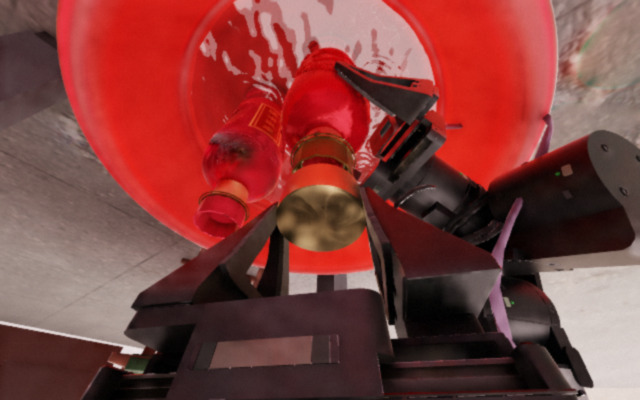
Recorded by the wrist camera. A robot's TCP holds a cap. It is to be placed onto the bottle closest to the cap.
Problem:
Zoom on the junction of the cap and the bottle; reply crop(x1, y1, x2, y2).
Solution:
crop(270, 110, 410, 250)
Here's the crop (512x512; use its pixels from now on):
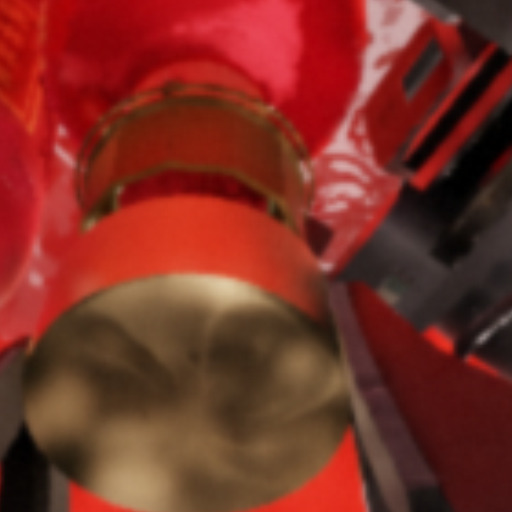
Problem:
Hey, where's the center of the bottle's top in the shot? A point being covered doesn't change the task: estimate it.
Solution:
[190, 257]
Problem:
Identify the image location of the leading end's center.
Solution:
[190, 321]
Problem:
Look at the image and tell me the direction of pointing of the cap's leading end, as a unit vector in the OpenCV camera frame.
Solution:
[0.03, -0.61, 0.79]
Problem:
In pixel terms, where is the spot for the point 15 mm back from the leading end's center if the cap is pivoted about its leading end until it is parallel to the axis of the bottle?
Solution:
[187, 390]
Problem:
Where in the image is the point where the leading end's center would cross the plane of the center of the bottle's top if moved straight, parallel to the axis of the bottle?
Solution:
[193, 248]
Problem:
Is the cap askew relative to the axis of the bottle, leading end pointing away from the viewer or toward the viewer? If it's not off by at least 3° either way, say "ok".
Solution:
away
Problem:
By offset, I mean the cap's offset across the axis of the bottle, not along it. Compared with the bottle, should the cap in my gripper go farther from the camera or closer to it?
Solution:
It should go farther from the camera.
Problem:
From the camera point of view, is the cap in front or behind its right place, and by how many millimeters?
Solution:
In front, 2.0 mm
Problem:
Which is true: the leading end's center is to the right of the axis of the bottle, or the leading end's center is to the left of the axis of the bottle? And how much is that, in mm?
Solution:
0.6 mm right
